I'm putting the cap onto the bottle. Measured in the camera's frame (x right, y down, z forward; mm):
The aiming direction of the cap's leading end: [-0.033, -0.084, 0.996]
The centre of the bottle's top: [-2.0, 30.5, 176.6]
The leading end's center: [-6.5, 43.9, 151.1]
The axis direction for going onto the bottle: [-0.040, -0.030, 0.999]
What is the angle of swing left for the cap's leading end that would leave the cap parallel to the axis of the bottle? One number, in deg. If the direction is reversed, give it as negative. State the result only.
0
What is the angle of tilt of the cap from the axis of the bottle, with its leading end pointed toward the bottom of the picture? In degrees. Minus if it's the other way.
-3
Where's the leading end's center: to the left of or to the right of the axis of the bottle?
Left
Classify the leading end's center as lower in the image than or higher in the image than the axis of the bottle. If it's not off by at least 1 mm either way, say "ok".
Lower
